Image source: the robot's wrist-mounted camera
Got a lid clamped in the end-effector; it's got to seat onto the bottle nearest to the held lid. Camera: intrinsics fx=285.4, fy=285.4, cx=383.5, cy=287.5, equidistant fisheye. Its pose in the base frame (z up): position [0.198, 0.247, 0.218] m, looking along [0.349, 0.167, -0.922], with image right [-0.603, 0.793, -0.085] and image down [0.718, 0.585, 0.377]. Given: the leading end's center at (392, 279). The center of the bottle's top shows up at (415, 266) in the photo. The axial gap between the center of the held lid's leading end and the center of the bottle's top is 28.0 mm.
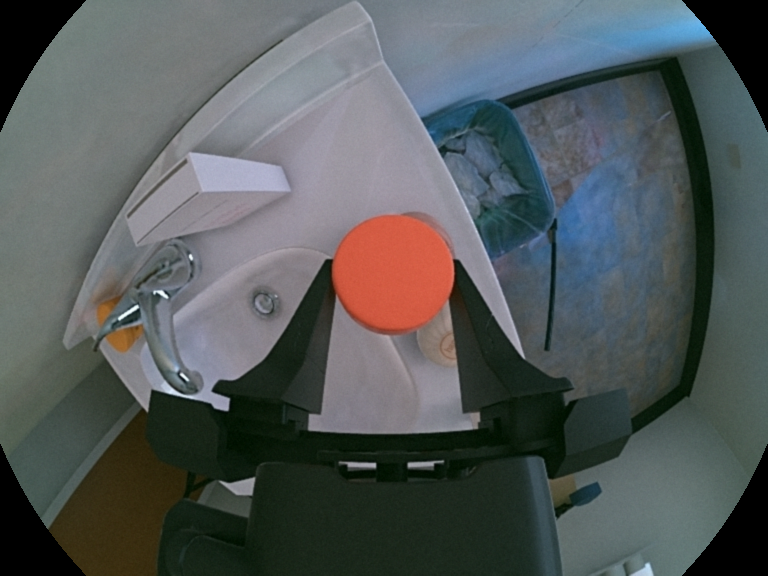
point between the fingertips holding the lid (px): (390, 264)
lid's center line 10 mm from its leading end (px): (392, 273)
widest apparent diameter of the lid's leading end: 111 px
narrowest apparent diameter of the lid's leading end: 105 px
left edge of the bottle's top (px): (374, 264)
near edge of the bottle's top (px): (418, 225)
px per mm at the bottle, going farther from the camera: 1.6
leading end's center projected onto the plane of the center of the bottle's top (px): (395, 263)
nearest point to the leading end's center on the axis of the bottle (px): (417, 283)
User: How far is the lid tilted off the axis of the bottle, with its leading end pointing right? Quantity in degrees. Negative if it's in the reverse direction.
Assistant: -3
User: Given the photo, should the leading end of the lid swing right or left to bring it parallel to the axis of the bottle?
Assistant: right
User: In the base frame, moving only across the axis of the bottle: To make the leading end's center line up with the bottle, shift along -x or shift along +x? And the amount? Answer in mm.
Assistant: 6.3 mm -x
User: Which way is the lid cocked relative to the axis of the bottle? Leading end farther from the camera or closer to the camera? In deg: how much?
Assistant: 38° farther
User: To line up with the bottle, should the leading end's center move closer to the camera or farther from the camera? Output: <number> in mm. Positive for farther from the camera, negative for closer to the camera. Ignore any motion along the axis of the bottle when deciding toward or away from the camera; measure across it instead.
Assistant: +1.2
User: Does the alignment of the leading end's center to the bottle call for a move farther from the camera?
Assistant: yes
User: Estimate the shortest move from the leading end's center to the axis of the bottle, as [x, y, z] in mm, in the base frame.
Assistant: [-6.3, 10.7, 0.0]
